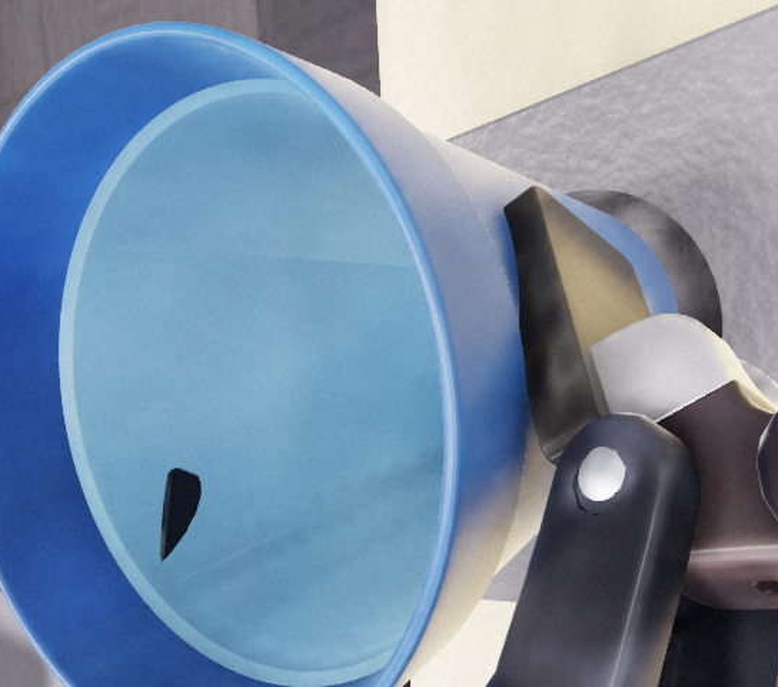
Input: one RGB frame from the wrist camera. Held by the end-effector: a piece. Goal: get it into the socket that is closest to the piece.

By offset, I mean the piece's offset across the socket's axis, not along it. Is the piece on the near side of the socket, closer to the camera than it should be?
Yes
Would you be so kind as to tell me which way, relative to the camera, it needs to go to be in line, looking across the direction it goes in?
Away from the camera
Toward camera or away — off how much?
1 mm toward the camera.
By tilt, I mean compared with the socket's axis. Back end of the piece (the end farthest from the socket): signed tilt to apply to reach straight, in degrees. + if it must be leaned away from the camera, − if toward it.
8.0°
